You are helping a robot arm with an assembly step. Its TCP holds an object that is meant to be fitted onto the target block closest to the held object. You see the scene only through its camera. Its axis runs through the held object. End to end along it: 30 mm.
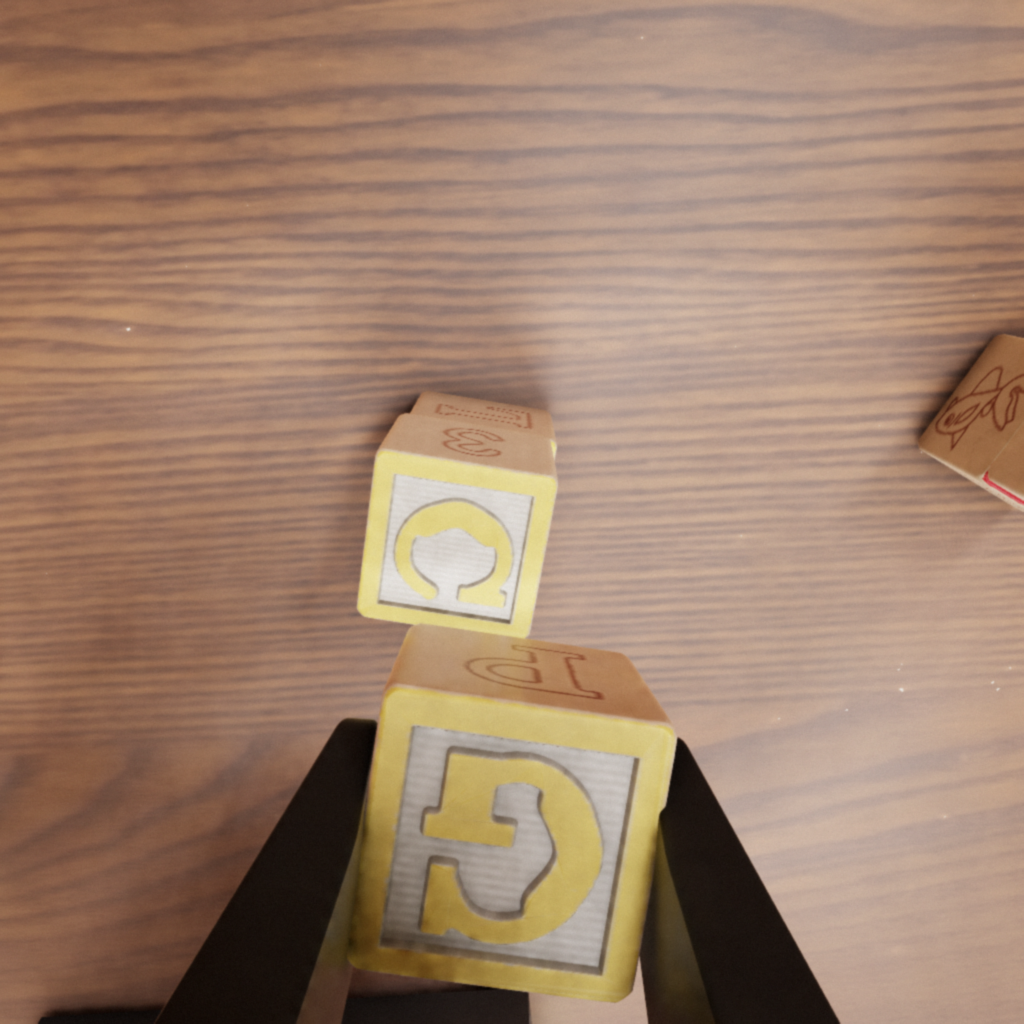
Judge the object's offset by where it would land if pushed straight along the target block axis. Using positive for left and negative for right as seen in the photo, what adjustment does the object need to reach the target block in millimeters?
+9.9 mm
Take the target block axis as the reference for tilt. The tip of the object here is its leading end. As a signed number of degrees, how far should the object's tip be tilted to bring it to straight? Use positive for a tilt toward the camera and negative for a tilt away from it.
+13°
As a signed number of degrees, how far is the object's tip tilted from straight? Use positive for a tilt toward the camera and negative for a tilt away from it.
-13°
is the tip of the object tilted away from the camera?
yes
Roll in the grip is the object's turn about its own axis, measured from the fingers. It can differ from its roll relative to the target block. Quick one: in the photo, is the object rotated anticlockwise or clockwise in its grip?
It's rotated clockwise in its grip.
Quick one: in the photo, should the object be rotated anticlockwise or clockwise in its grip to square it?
It should be rotated anticlockwise in its grip.
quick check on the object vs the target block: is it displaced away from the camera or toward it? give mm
away from the camera, 14.8 mm
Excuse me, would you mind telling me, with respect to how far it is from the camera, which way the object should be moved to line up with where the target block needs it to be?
Nearer the camera
